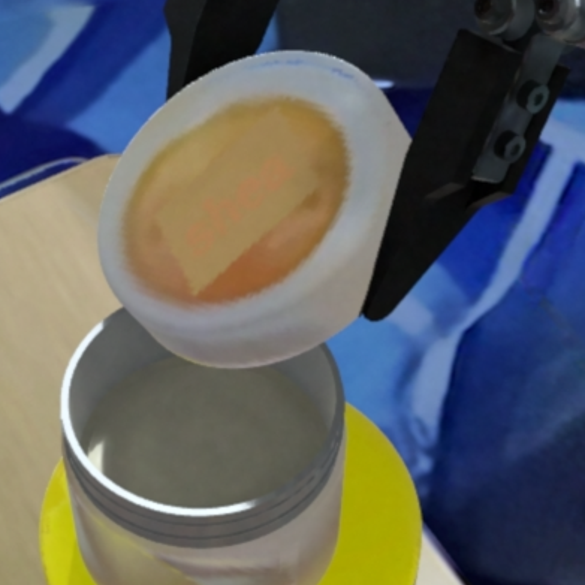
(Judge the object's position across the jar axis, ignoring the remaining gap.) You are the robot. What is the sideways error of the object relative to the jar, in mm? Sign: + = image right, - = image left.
+15.6 mm
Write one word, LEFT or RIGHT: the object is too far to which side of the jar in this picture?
RIGHT
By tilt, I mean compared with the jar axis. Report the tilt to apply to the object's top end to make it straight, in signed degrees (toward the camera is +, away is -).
-4.9°
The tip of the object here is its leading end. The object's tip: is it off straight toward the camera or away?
Away, by 4.9°.
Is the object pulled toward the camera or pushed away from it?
pushed
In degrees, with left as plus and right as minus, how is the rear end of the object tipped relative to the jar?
+25.3°
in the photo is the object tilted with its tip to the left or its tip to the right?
right
